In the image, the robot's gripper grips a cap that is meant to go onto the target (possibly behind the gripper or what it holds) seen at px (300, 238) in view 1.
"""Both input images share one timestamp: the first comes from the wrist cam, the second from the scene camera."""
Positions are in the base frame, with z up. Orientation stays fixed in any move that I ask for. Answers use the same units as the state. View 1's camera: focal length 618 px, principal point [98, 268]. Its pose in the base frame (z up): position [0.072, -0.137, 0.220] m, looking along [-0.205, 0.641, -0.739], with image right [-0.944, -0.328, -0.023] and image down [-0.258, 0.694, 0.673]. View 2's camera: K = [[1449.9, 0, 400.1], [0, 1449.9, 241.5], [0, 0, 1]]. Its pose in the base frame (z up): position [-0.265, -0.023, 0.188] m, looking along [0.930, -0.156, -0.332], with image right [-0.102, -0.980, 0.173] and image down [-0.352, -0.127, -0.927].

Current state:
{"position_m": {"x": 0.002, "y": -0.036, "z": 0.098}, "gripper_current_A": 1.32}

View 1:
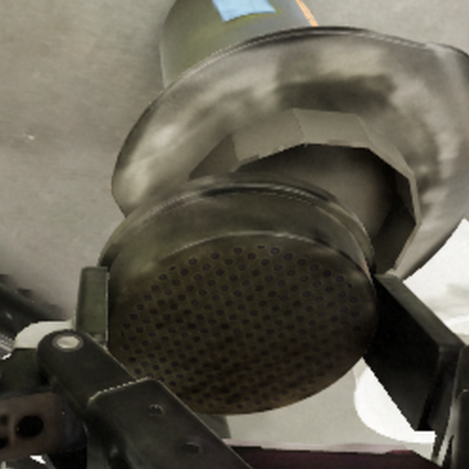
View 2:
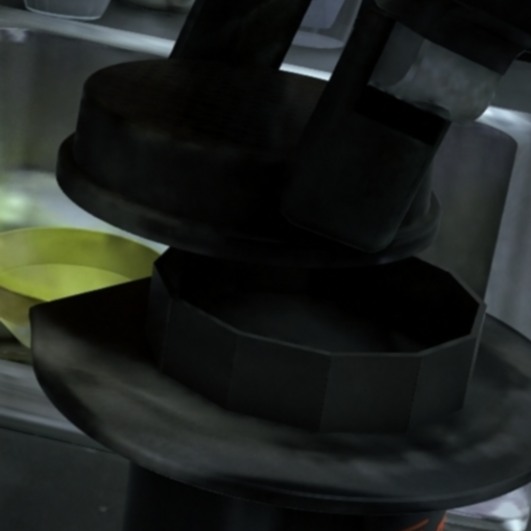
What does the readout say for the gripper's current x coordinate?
0.002

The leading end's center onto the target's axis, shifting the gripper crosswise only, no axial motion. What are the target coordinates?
{"x": -0.013, "y": -0.051, "z": 0.098}
